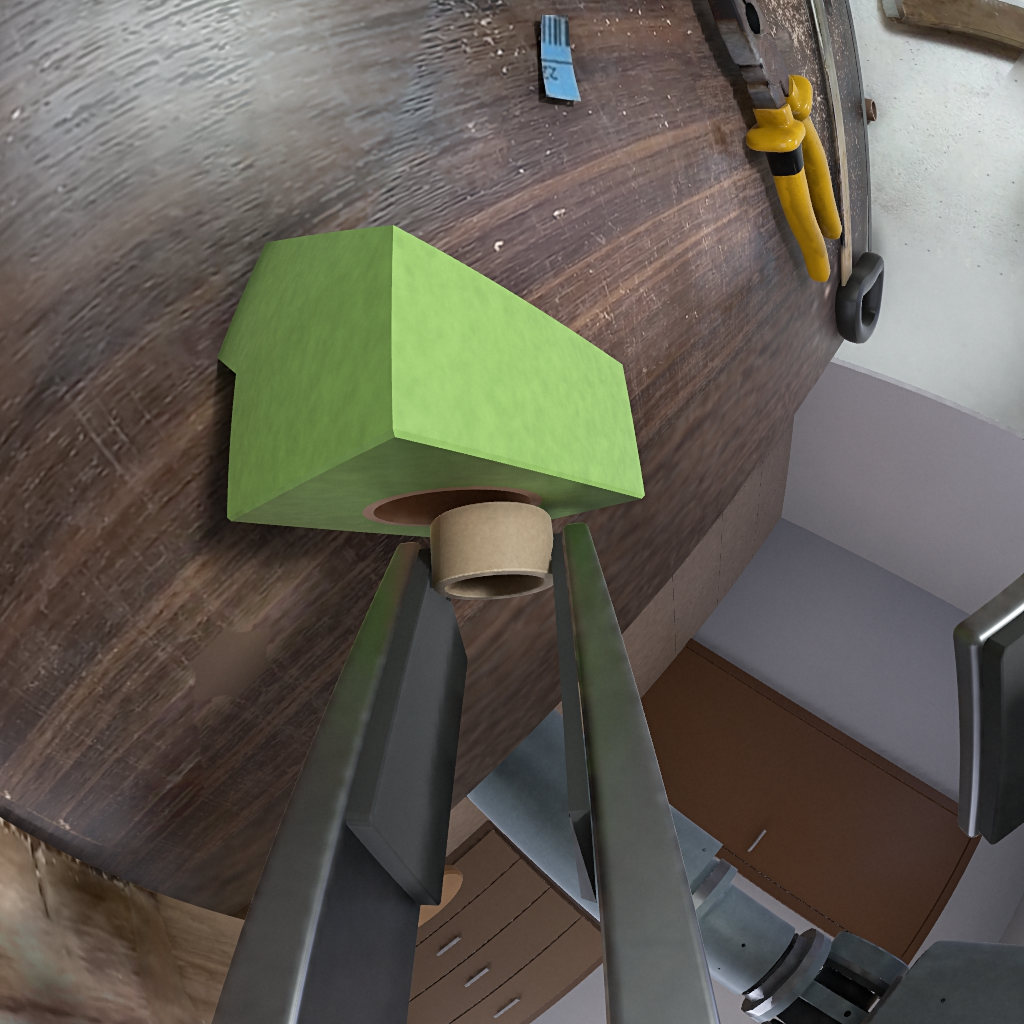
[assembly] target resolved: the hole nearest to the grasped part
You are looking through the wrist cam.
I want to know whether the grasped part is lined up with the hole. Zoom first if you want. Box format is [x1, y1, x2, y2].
[290, 370, 680, 760]
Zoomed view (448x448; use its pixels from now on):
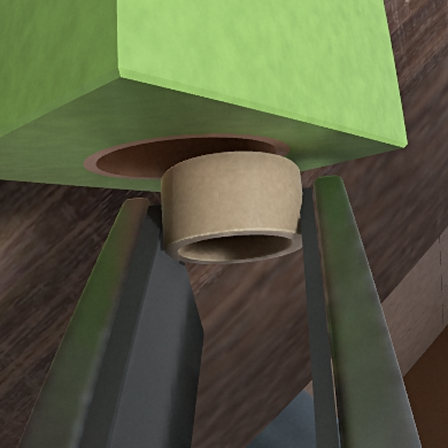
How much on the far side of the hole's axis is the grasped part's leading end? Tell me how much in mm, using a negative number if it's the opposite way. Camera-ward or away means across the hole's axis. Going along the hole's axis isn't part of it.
4
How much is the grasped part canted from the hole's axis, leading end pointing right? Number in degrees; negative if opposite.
1
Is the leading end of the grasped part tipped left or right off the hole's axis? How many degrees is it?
Right, 1°
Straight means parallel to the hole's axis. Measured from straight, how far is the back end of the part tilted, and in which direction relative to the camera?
10°, toward the camera
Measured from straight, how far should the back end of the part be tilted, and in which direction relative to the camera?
10°, away from the camera
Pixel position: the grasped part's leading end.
[230, 176]
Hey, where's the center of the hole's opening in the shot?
[186, 160]
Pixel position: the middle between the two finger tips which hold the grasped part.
[244, 267]
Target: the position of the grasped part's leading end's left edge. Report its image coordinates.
[160, 181]
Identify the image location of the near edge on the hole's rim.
[181, 138]
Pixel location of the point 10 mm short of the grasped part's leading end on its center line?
[235, 242]
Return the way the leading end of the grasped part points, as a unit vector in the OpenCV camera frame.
[-0.09, -0.93, 0.35]
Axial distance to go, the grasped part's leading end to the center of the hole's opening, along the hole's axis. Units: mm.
2 mm
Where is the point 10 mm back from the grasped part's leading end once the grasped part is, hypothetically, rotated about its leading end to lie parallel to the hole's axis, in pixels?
[236, 244]
